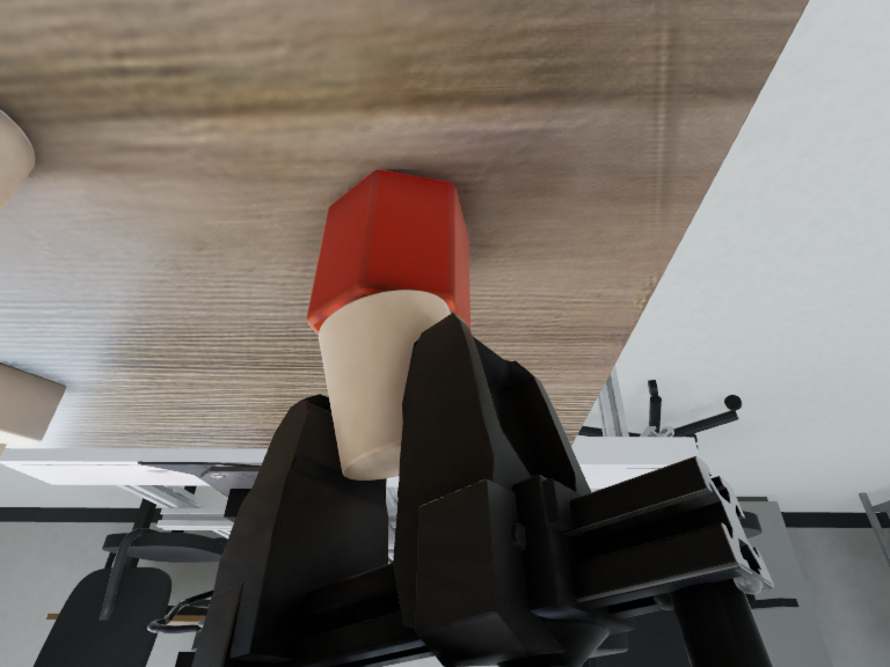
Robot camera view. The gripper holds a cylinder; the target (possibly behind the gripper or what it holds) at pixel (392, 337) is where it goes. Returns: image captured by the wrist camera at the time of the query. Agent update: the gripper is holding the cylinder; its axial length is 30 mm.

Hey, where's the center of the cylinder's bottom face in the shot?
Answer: (385, 325)

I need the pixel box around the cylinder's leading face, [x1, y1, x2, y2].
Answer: [318, 288, 448, 355]

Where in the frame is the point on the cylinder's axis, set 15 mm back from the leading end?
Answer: (400, 388)

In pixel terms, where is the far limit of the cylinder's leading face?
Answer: (382, 353)

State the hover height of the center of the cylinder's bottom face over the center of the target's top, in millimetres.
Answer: 6.6 mm

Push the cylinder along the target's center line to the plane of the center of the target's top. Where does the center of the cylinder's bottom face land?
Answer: (387, 300)

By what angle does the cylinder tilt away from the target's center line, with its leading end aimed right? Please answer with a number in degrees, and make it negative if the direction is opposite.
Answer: -16.4

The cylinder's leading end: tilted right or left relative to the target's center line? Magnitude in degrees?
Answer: Left, 16.4°

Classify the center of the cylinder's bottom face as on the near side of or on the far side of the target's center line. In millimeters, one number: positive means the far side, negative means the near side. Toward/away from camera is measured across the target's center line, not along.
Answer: -15.4

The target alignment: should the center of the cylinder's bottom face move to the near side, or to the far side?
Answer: Far side

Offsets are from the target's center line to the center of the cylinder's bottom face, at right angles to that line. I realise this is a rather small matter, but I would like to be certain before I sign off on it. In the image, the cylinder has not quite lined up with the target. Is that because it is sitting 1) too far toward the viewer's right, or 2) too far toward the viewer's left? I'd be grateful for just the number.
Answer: 2

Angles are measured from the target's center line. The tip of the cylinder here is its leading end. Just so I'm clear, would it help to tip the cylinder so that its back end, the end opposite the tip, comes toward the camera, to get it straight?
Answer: Yes

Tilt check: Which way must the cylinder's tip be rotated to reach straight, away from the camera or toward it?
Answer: The tip must be rotated 4.5° away from the camera.
